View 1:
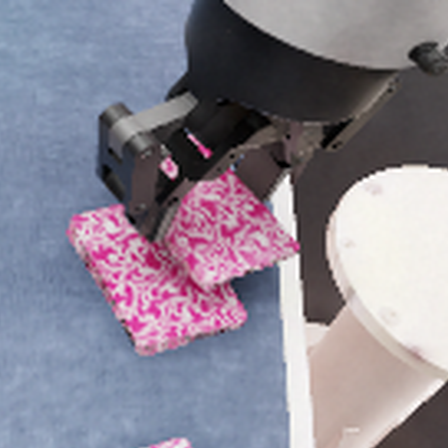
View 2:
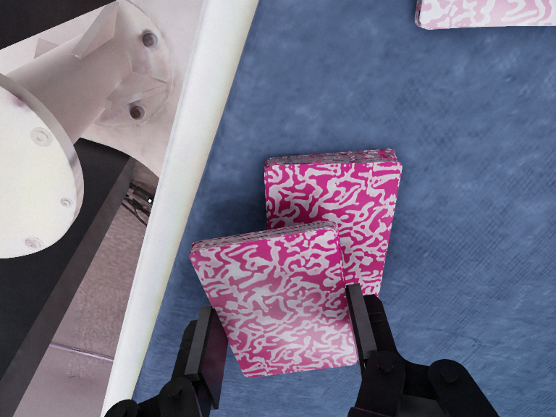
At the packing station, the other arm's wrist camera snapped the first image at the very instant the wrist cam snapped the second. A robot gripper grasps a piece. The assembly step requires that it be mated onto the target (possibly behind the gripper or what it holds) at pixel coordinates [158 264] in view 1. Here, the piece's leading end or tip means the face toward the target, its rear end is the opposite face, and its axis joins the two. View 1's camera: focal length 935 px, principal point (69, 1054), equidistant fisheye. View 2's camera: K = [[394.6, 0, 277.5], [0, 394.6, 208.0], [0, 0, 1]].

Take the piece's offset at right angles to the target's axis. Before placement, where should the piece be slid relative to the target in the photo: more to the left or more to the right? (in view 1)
It should be slid more to the left.

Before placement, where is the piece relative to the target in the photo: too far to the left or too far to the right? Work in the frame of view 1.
It's too far to the right.

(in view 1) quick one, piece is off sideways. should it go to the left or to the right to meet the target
to the left

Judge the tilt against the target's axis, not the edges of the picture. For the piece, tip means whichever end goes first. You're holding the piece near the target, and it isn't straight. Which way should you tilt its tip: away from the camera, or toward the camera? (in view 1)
away

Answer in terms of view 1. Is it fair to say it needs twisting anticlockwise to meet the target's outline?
No

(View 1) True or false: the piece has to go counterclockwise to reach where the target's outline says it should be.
False.

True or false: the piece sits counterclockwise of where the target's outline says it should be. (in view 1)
True.

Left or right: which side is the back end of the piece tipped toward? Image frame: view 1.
Right

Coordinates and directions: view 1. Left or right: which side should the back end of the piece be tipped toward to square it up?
Left

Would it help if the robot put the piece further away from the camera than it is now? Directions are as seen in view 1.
No

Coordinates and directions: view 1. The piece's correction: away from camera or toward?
Toward the camera.

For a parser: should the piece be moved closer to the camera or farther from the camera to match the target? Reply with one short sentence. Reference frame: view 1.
It should be moved closer to the camera.
